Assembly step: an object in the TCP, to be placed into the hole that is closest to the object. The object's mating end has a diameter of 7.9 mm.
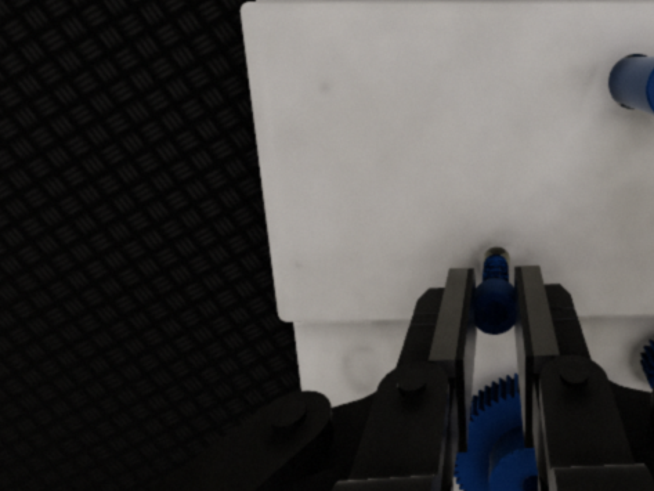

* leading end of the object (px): (495, 265)
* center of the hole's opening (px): (496, 259)
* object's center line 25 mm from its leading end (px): (495, 308)
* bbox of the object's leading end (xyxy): [483, 254, 508, 277]
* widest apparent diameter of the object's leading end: 25 px
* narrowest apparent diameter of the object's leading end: 23 px
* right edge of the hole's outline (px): (509, 260)
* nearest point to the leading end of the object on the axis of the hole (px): (496, 270)
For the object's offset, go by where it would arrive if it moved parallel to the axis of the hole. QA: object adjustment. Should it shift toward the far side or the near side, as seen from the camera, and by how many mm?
Far side, 1.6 mm
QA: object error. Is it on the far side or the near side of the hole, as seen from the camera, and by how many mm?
Near side, 1.6 mm
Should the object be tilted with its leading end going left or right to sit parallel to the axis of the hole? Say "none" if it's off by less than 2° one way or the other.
none
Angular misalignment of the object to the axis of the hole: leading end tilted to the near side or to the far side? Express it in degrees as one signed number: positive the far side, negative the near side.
0
